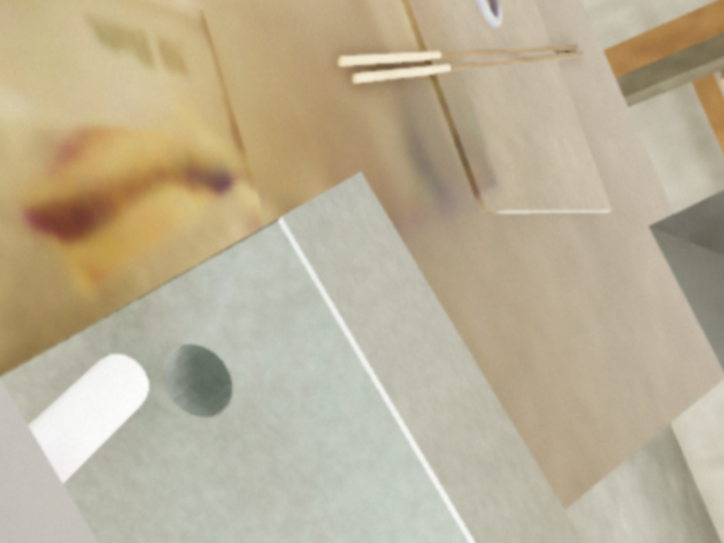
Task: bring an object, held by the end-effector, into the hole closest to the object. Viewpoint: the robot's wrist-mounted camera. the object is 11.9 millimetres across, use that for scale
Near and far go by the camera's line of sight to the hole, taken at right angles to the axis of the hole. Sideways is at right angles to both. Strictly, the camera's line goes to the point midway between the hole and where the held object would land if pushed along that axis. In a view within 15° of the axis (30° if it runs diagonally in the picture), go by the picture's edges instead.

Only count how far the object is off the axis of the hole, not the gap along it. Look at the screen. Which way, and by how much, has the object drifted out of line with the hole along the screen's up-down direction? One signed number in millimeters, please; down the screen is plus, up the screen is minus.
-8.9 mm

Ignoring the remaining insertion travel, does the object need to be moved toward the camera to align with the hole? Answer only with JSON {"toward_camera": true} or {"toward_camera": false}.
{"toward_camera": true}

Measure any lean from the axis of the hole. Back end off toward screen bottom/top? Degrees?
Toward screen bottom, 7°

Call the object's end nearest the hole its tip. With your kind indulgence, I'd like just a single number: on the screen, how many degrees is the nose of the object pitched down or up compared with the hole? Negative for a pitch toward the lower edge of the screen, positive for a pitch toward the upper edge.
+7°

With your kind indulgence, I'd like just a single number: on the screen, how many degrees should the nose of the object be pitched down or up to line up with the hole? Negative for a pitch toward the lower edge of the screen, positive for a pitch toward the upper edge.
-7°

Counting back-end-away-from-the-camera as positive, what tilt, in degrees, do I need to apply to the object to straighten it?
-4 degrees

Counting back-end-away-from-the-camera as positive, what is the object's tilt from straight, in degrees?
4 degrees
